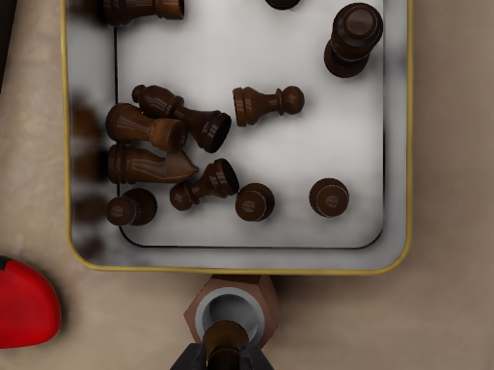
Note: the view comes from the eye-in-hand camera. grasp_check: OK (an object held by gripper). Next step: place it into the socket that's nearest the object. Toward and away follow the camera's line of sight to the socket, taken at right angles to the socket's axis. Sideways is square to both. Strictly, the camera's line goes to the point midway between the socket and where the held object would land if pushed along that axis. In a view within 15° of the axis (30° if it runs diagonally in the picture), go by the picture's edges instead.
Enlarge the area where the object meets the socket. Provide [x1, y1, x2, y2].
[170, 240, 300, 370]
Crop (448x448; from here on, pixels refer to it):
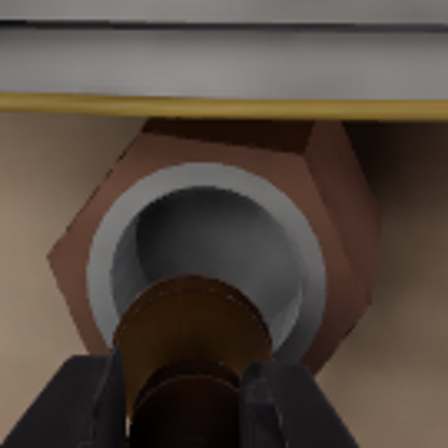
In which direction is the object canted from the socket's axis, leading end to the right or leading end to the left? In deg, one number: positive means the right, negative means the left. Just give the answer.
-8.8
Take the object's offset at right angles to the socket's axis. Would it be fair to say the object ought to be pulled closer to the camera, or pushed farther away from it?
pulled
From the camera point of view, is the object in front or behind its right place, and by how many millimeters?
Behind, 3.1 mm
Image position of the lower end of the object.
[191, 344]
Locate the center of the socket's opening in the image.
[205, 282]
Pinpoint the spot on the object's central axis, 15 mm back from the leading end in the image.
[193, 404]
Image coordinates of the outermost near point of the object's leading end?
[222, 273]
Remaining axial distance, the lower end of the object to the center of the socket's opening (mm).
9.2 mm
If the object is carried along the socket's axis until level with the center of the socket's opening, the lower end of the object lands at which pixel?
[205, 313]
